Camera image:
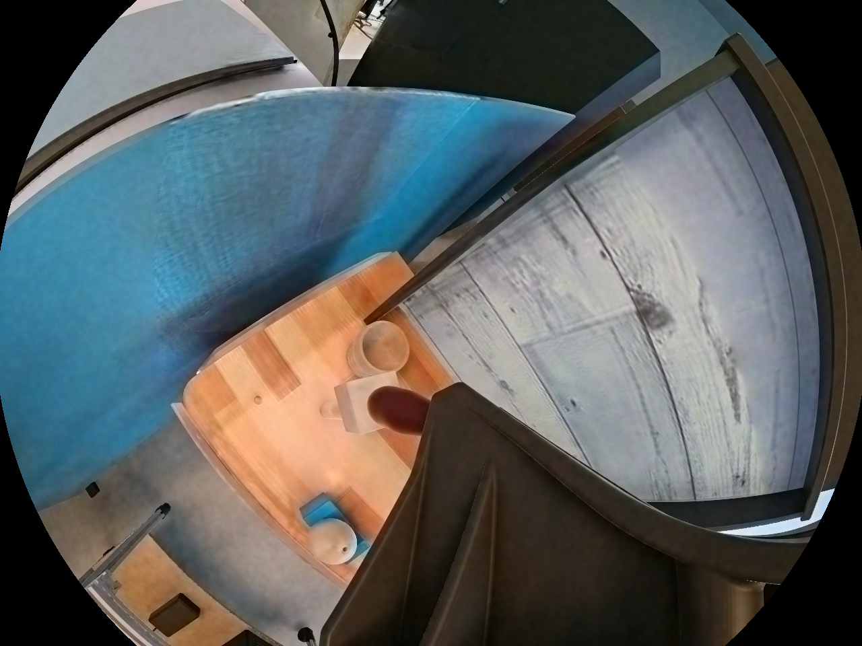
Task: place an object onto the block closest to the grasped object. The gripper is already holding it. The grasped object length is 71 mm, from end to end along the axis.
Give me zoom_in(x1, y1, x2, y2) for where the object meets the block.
zoom_in(320, 330, 500, 510)
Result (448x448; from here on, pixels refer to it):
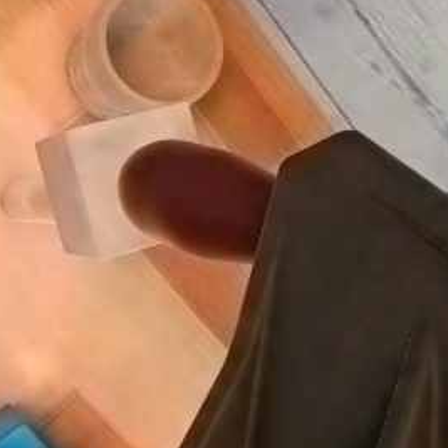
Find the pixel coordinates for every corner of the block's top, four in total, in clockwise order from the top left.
(64, 128), (188, 98), (223, 222), (101, 262)
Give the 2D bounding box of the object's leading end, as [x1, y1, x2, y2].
[114, 141, 193, 227]
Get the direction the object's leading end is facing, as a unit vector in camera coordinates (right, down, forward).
[-0.58, 0.08, 0.81]
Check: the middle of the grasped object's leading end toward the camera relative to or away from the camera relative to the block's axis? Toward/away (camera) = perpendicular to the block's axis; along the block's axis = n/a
Toward
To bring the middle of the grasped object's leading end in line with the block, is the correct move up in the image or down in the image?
Up
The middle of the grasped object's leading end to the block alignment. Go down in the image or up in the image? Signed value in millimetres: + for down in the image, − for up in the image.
-1.5
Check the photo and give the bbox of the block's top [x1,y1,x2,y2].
[64, 98, 223, 262]
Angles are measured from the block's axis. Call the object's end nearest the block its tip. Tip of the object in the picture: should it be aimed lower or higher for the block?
lower
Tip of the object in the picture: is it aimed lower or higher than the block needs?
higher
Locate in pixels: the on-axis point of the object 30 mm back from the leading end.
(242, 214)
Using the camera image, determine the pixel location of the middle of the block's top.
(146, 178)
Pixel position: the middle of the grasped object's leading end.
(154, 184)
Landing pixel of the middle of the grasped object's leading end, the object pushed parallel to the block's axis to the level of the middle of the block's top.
(127, 187)
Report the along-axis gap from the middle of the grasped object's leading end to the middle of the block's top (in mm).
15.4 mm
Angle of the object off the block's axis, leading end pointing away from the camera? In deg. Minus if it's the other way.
-3.6
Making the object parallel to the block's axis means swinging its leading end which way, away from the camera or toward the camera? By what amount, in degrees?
Away, 3.6 degrees
